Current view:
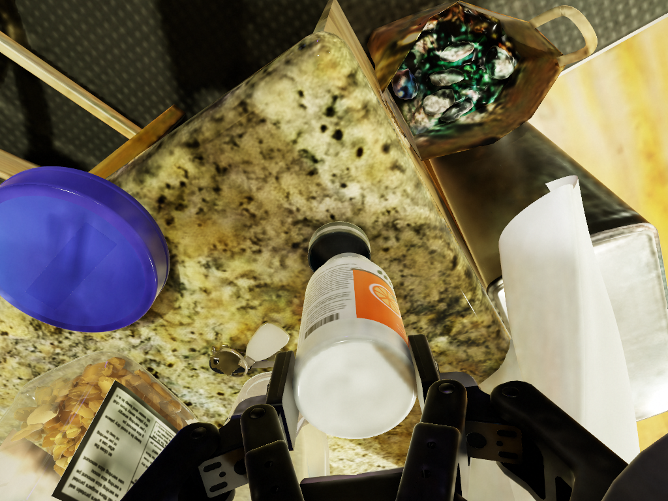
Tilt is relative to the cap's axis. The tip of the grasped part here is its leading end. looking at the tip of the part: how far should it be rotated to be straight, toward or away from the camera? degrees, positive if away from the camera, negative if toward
-11.9°
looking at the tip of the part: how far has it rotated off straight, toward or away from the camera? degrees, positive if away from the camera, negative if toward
+11.9°
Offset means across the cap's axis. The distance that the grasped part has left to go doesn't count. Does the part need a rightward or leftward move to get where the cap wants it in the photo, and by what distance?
Leftward, 6 mm
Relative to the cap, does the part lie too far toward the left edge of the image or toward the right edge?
It lies too far toward the right edge.
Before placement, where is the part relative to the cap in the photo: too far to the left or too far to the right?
It's too far to the right.
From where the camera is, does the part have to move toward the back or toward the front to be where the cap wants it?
front
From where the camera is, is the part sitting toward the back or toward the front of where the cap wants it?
back
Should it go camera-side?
Yes.
